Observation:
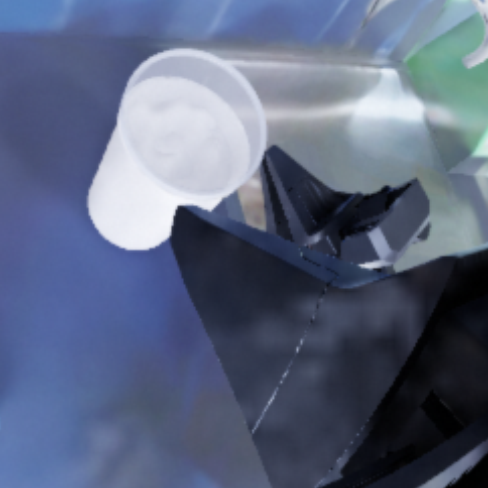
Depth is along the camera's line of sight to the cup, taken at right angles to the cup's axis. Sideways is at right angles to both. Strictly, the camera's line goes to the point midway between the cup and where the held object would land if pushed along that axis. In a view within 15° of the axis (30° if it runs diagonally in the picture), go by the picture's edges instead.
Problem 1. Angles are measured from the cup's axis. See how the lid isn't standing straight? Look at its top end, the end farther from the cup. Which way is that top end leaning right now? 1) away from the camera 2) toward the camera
2
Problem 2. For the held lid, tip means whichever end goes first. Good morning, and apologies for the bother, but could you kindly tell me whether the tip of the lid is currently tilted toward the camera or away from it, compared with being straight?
Away
